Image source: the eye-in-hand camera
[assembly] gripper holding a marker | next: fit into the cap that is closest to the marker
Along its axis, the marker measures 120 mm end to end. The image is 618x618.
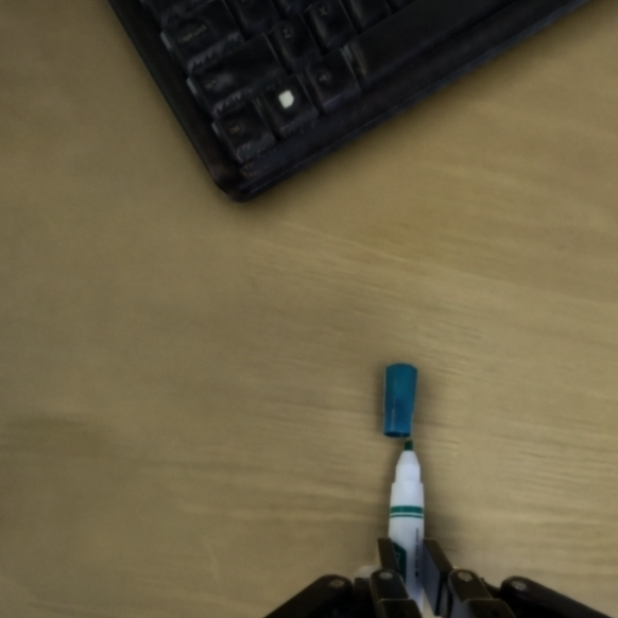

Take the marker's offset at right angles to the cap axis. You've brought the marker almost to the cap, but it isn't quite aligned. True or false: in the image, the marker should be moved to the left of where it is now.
True
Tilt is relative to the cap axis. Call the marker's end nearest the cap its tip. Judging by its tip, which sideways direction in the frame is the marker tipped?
Left
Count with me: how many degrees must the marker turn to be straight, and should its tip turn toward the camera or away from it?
7.5 degrees, toward the camera.
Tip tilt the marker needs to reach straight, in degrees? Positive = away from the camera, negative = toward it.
-7.5°
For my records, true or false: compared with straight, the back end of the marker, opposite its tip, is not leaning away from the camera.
True
